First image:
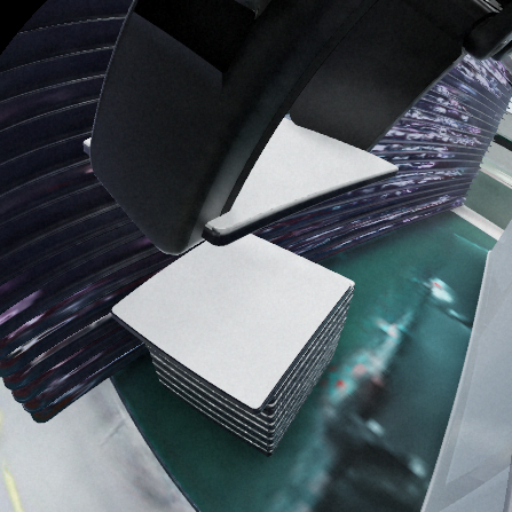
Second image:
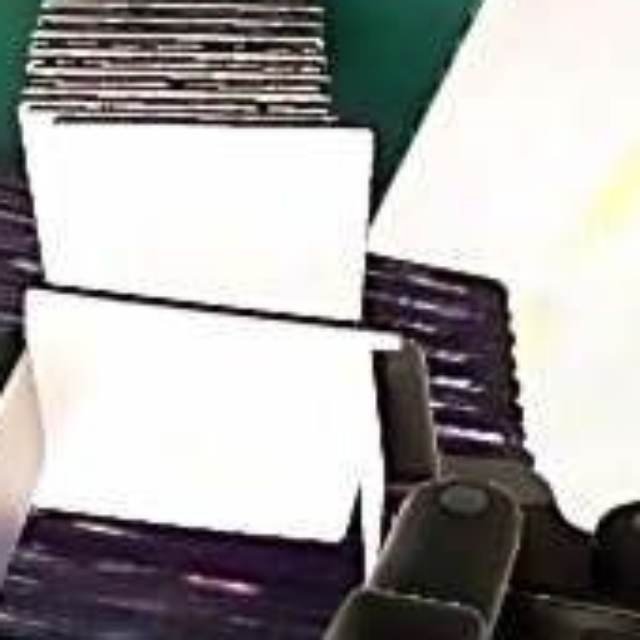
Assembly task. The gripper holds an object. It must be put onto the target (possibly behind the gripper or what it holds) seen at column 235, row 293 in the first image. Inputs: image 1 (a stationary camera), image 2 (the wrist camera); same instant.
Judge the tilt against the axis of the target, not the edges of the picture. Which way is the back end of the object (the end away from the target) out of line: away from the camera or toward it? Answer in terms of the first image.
Toward it
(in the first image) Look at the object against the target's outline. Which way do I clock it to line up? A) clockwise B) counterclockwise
B
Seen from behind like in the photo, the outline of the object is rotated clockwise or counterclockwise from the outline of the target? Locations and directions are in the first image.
clockwise
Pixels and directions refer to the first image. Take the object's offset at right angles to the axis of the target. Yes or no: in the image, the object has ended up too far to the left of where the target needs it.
Yes
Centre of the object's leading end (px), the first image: (242, 151)
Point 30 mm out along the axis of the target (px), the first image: (244, 177)
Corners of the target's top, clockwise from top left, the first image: (106, 309), (228, 225), (354, 283), (258, 414)
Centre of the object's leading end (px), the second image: (199, 418)
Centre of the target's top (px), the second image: (215, 239)
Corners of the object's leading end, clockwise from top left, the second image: (28, 277), (404, 324), (342, 529), (29, 493)
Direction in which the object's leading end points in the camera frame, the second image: [0.03, -0.58, 0.81]
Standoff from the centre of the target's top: 35.2 mm
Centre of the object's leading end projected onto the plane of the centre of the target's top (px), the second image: (217, 244)
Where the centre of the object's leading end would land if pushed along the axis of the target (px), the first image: (231, 292)
